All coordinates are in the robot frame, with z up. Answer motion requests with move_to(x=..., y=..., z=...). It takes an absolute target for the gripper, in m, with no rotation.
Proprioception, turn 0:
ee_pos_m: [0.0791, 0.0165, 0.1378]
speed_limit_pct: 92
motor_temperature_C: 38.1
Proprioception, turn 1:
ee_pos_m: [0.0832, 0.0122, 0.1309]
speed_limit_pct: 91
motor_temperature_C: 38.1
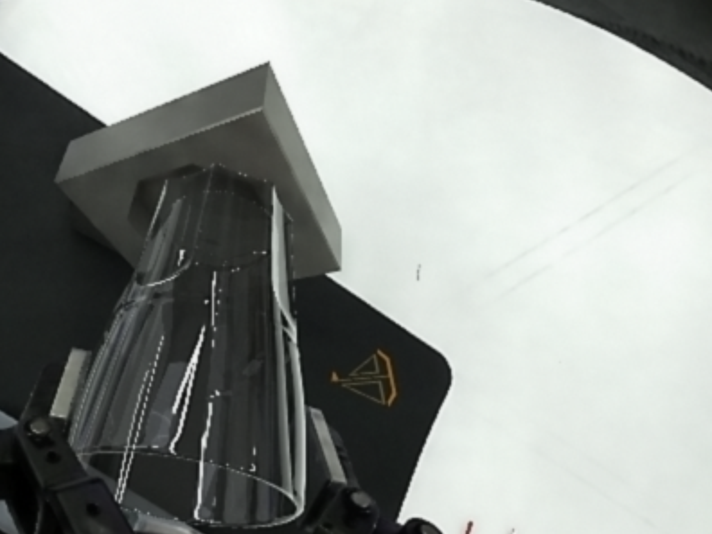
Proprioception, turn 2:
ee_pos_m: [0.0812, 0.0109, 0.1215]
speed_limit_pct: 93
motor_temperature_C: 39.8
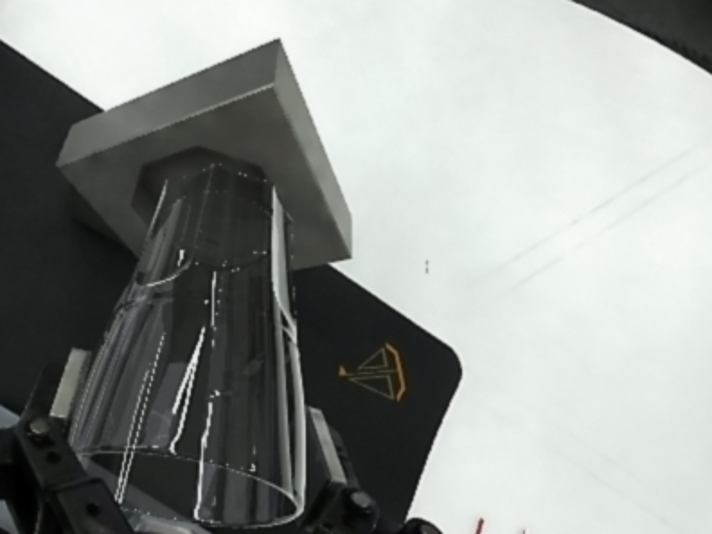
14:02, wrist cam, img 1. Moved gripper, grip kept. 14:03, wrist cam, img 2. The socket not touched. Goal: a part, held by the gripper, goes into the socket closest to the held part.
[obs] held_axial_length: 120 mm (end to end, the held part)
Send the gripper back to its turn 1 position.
move_to(x=0.0832, y=0.0122, z=0.1309)
